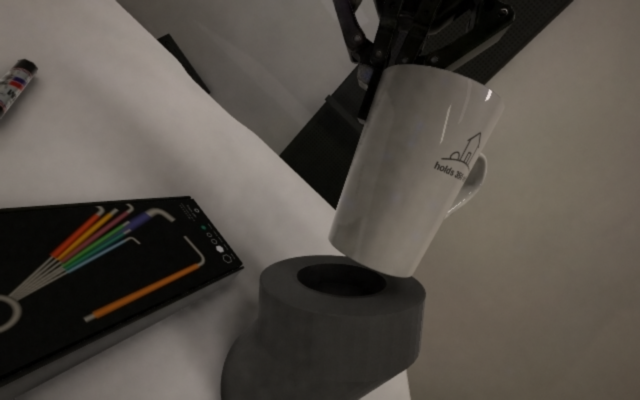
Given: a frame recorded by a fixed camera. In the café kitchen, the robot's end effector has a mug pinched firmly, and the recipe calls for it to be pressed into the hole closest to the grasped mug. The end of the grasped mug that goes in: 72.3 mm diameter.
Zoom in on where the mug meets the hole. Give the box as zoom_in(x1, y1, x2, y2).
zoom_in(180, 40, 540, 400)
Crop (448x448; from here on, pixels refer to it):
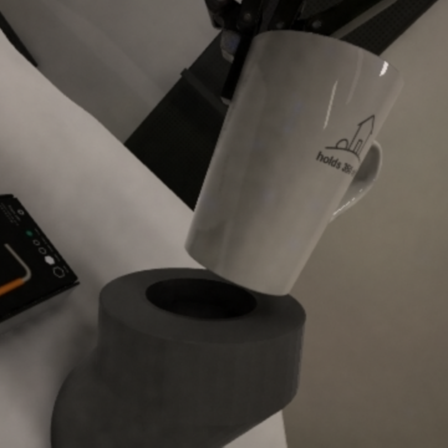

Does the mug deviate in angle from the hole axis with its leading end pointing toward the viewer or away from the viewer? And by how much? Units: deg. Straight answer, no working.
2.6° away

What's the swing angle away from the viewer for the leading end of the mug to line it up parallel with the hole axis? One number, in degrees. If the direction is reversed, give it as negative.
-2.6

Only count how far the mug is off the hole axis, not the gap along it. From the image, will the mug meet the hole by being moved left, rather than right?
Yes

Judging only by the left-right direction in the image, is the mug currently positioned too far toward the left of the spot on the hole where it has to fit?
No

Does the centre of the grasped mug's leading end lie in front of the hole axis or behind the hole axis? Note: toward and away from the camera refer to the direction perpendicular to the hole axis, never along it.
in front

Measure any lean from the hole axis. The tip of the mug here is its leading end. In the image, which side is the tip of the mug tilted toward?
Left

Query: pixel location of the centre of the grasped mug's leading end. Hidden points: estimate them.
(235, 265)

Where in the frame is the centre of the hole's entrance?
(200, 295)

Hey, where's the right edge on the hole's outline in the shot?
(256, 301)

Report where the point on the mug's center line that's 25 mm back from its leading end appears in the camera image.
(251, 228)

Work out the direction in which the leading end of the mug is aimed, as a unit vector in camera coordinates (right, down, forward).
[-0.36, 0.92, 0.16]

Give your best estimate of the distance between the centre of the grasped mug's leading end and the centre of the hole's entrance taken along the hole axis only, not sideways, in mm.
24.7

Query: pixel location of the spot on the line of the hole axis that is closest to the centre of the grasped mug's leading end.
(203, 258)

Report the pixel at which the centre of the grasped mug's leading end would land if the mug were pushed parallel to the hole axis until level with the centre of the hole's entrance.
(232, 303)
